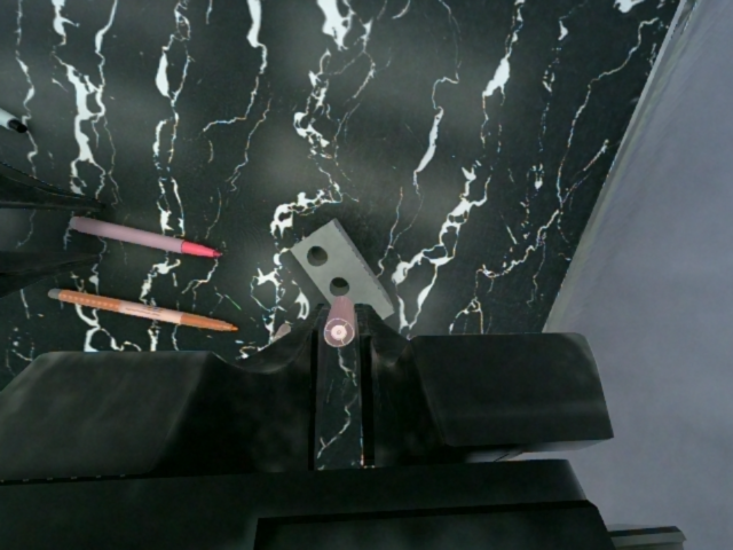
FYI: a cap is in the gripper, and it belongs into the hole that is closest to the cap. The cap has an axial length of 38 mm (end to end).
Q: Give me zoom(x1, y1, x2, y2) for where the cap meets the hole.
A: zoom(270, 240, 400, 370)
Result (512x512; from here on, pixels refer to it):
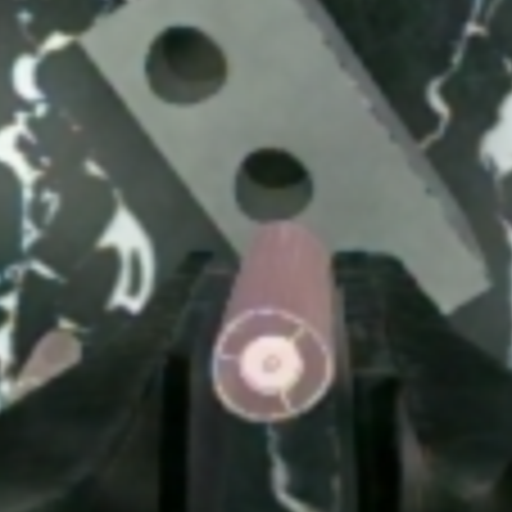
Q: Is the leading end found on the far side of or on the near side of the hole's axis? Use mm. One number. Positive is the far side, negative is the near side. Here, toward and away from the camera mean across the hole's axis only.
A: -2.6
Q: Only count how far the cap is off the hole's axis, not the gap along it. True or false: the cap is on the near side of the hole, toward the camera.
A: True
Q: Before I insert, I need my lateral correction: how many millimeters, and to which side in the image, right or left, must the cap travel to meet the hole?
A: 3.6 mm, left
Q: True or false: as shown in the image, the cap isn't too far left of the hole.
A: True
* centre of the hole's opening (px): (272, 186)
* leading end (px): (284, 262)
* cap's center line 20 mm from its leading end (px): (278, 309)
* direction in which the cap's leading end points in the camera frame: [-0.05, -0.17, 0.98]
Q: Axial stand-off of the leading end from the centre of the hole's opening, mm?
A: Hard to tell at this size: about 32 to 53 mm. A closer look would settle it.
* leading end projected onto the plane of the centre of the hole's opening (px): (294, 175)
